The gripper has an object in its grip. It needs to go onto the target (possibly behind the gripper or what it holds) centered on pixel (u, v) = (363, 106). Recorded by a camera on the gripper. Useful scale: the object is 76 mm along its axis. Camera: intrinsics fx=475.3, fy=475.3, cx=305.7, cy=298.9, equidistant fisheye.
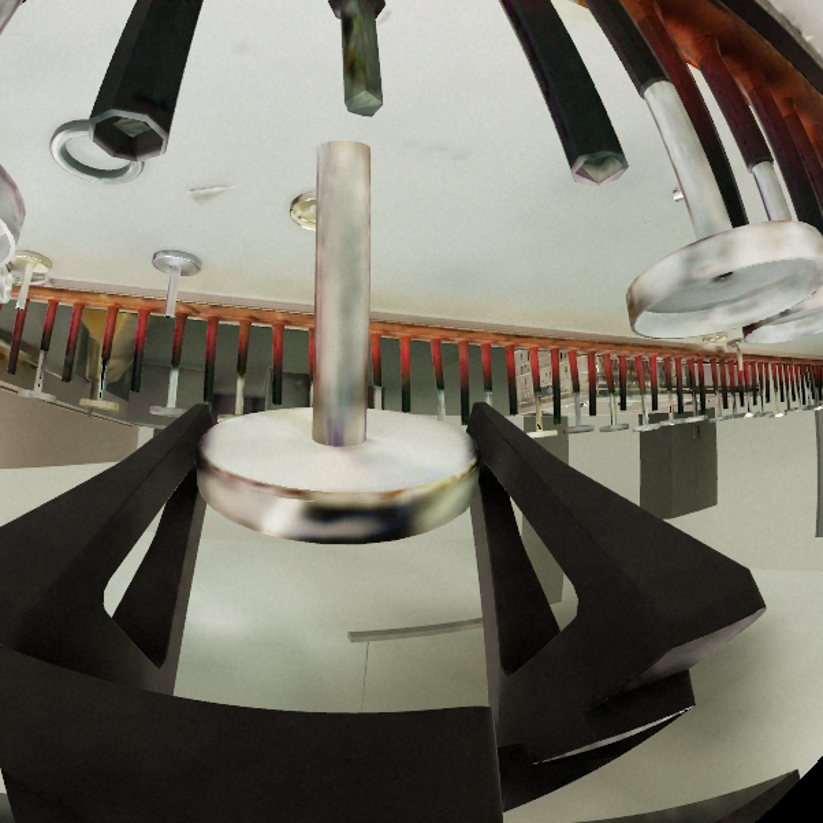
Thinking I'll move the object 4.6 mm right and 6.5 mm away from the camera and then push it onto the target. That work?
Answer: No. That move goes the wrong way. Tilt the object's back end 20° toward the camera, pivoting on its leading end. Shift the object 4.6 mm right and 6.5 mm toward the camera. Then push it straight on.
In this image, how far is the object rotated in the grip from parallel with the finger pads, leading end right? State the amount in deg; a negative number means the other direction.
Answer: 0
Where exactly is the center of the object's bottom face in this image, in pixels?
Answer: (343, 148)
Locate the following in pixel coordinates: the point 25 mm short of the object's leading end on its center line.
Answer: (342, 256)
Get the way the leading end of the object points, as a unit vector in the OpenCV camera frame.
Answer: [0.02, -1.00, -0.01]
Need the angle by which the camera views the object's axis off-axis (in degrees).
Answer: 72
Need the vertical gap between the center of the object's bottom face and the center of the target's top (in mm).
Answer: 7.5
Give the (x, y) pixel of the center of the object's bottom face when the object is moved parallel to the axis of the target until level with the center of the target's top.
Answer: (344, 124)
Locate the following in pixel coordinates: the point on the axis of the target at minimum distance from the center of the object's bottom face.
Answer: (364, 131)
